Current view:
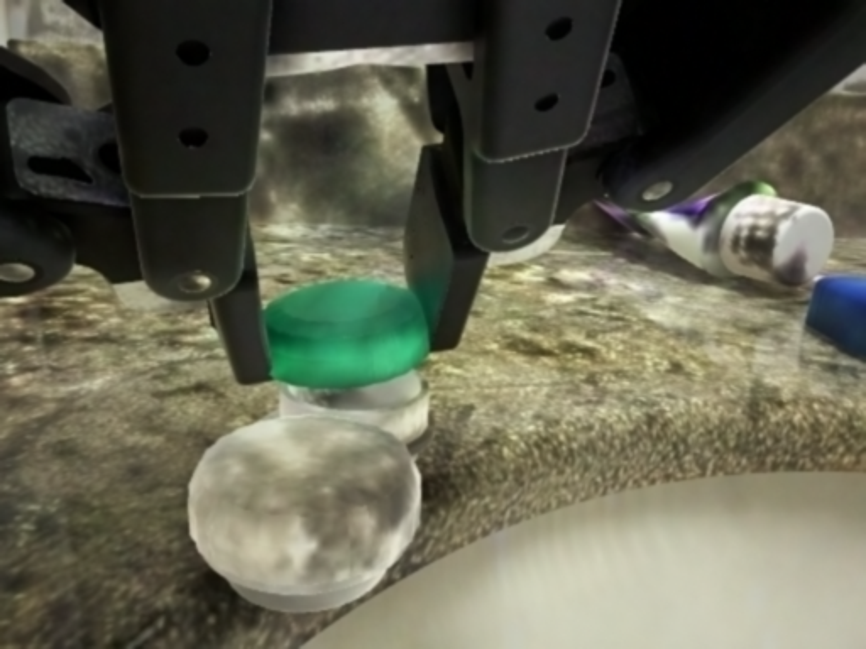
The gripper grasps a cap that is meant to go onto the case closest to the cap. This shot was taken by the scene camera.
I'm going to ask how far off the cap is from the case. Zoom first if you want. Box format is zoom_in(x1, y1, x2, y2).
zoom_in(230, 170, 530, 470)
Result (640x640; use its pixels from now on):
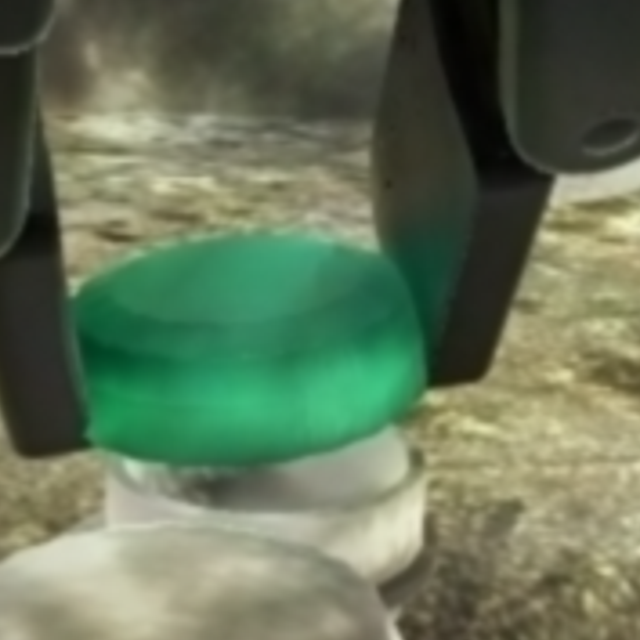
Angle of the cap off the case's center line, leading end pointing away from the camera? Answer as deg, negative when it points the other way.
4
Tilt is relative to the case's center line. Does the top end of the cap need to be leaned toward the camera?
No
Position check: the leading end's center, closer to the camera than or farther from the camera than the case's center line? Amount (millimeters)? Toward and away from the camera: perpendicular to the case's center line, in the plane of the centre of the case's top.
5.5 mm farther
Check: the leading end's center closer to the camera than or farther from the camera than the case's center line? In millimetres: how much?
5.5 mm farther
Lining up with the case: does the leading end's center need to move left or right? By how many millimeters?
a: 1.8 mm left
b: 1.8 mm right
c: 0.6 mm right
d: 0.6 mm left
b
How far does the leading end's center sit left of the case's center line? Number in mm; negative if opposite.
1.8
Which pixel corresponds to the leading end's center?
[247, 385]
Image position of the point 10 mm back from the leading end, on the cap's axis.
[238, 278]
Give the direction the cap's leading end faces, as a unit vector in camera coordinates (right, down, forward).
[0.03, 0.92, 0.38]
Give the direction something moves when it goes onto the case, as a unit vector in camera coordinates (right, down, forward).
[-0.05, 0.95, 0.30]
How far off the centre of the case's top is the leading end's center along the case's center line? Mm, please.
4.1 mm
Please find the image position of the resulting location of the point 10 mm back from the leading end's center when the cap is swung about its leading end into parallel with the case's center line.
[248, 275]
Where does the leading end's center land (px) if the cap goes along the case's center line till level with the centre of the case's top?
[247, 429]
